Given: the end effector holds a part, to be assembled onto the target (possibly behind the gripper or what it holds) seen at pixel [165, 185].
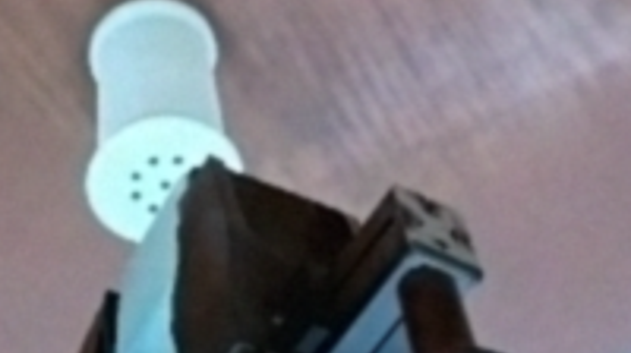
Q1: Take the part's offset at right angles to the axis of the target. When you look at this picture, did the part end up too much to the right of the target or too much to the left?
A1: right

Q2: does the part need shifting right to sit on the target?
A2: no

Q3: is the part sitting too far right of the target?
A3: yes

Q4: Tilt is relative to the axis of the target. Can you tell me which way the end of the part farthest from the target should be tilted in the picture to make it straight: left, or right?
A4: Right

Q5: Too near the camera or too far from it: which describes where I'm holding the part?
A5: Too near the camera.

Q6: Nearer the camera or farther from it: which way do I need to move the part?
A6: Farther from it.
